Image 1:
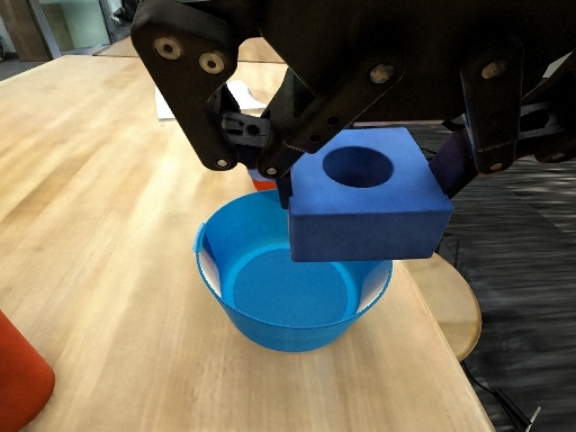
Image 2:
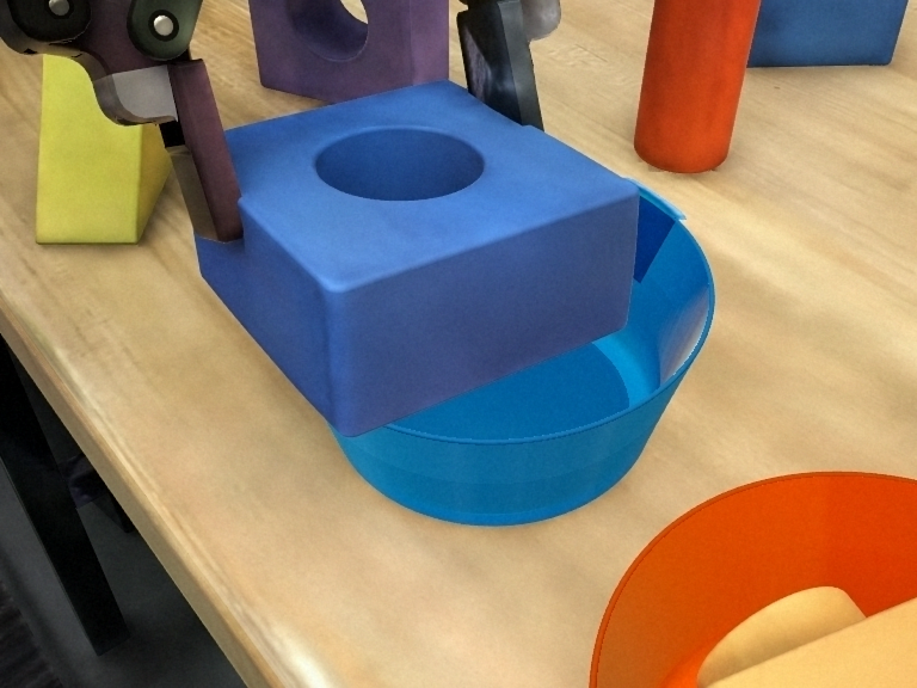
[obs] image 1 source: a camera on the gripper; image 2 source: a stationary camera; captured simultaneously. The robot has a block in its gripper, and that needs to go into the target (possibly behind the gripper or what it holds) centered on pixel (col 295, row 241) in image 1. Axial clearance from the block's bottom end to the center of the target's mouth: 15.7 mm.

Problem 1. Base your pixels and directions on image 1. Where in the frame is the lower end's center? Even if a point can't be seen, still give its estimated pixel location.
[348, 213]

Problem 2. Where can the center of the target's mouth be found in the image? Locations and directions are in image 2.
[491, 280]

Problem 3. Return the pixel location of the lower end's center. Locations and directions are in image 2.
[407, 302]

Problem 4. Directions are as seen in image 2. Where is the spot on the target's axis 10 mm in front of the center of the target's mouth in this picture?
[491, 251]

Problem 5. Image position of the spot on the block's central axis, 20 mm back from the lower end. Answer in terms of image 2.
[405, 230]

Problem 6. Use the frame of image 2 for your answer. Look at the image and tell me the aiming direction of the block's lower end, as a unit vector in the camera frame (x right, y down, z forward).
[0.00, 0.81, 0.58]

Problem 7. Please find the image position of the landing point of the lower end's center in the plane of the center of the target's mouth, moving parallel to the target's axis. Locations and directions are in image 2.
[410, 349]

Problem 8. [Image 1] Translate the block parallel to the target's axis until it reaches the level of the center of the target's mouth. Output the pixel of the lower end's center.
[344, 231]

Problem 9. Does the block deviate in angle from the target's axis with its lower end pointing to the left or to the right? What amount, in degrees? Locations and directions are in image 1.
Right, 4°

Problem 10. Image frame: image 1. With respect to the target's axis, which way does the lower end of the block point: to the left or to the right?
Right

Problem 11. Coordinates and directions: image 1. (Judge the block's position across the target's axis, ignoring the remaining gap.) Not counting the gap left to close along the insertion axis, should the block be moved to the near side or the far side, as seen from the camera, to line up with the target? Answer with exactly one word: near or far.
near

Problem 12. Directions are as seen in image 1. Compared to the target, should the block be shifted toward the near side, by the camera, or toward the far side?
Toward the near side, 18 mm.

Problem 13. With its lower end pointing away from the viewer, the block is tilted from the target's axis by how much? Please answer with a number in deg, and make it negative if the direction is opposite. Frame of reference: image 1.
7

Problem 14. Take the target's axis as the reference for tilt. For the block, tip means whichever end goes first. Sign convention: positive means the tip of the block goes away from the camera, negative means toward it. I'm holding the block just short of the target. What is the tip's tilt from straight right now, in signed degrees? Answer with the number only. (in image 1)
7
